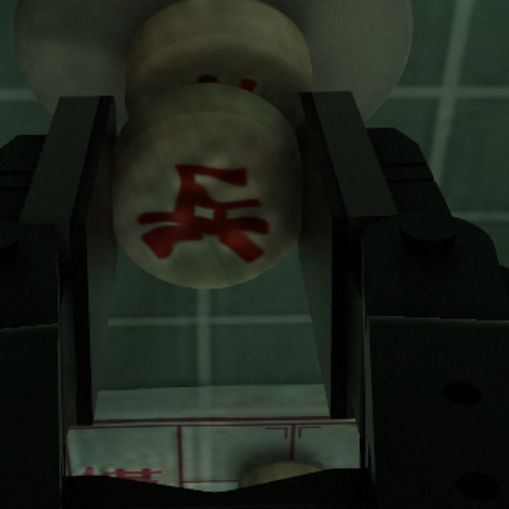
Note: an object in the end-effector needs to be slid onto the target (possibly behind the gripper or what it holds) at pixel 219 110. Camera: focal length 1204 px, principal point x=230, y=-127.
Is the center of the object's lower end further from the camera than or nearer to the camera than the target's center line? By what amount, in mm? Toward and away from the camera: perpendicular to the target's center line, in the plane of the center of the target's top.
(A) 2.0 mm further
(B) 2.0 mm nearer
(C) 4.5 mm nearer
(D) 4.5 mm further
D
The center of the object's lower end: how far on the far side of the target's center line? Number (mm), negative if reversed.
4.5
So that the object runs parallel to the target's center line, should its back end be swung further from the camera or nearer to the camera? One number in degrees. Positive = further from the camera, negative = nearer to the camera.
19
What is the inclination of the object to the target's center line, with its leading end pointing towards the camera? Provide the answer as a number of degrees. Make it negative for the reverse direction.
-19
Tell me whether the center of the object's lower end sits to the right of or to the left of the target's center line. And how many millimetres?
1.8 mm left
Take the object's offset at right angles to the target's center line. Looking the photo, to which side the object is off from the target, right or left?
Left
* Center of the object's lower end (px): x=206, y=164
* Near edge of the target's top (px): x=219, y=43
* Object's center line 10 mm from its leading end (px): x=207, y=208
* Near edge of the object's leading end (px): x=205, y=78
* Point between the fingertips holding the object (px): x=207, y=187
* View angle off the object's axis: 32 degrees
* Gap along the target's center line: 5.2 mm
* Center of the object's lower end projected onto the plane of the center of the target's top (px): x=206, y=133
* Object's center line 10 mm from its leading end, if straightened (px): x=207, y=228
